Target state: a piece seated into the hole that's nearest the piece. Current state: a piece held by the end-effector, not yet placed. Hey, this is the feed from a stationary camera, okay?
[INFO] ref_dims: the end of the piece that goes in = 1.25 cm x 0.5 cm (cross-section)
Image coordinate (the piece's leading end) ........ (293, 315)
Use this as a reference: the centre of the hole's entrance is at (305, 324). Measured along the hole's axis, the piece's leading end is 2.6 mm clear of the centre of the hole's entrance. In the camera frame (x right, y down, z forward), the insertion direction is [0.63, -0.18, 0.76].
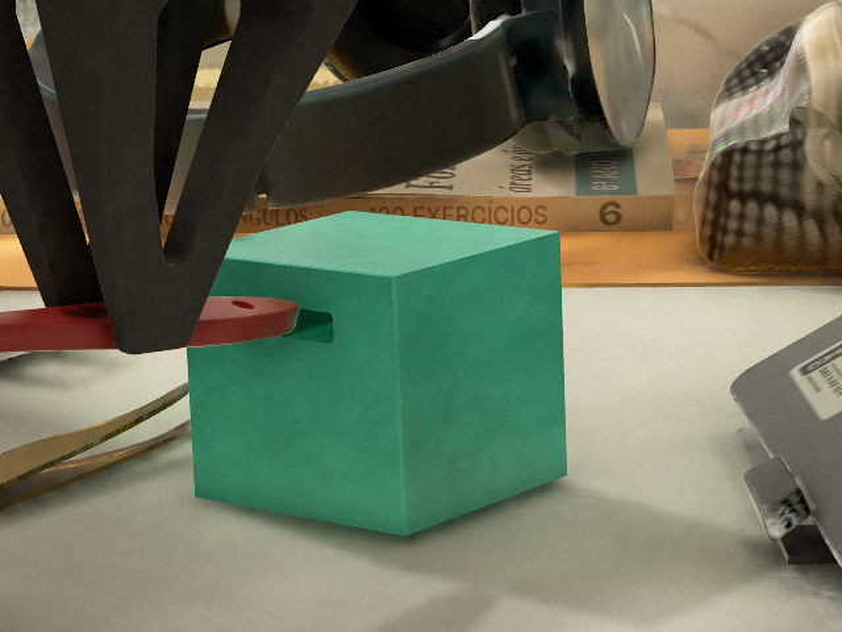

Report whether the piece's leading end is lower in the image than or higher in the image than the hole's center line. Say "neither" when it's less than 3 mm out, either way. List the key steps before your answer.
Leading end at (293, 315), hole at (305, 324)
Gap along the axis ≈ 2.6 mm
Pushed straight in, it lands at (303, 312)
Its miss has a component of 12.6 px up in the image
Scale that way ≈ 5.58 px/mm
Offset = 12.6 / 5.58 = 2.3 mm
So: neither

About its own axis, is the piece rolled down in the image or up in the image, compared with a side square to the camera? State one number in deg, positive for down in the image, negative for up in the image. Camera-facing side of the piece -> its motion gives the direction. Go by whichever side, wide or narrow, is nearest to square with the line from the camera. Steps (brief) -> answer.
Across its leading end, its midline runs from (290, 328) to (296, 301)
Square to the camera, that would run from (294, 329) to (292, 301)
So it's rolled about 22° down in the image
So: 22

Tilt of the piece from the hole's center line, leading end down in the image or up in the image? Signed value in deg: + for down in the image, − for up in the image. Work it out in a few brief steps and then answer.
Leading end at (293, 315)
50 mm back along its center line: (96, 327)
If it were straight, that would be at (95, 369)
The difference has a component of 40.7 px up in the image
At about 6.04 px/mm, that's 40.7 / 6.04 = 6.7 mm
Its rear end leans asin(6.7 / 50) = 8° that way, so its leading end points down in the image
So: 8

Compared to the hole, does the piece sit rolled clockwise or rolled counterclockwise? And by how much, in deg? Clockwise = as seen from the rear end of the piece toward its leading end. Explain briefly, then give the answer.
Across its leading end, its midline runs from (290, 328) to (296, 301)
Matched to the hole, that would run from (293, 329) to (294, 301)
So it's rolled about 14° clockwise
So: clockwise, 14 degrees

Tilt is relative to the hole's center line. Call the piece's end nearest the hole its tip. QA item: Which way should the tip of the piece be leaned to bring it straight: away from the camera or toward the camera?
The tip should be leaned 3° toward the camera.

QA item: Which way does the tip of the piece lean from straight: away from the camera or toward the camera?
The tip leans 3° away from the camera.

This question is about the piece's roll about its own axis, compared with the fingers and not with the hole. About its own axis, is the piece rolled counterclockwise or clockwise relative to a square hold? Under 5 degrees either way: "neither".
clockwise
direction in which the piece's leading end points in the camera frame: [0.62, -0.04, 0.78]
